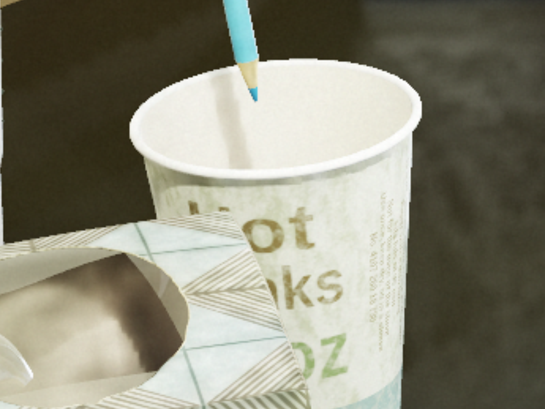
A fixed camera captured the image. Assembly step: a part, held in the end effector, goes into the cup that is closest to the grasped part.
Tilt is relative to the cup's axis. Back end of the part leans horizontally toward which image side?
Left
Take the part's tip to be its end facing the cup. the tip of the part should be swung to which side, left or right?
left
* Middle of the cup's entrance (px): (275, 113)
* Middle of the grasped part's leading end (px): (255, 102)
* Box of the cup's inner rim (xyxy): [138, 61, 413, 168]
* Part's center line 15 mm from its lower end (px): (246, 57)
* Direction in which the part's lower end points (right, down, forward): [0.18, 0.91, 0.37]
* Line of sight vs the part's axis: 68 deg
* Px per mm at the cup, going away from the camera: 1.3
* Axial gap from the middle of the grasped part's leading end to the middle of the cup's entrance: 4.7 mm
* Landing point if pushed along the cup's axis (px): (257, 116)
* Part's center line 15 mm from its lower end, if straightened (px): (251, 56)
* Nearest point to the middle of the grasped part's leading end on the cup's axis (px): (274, 99)
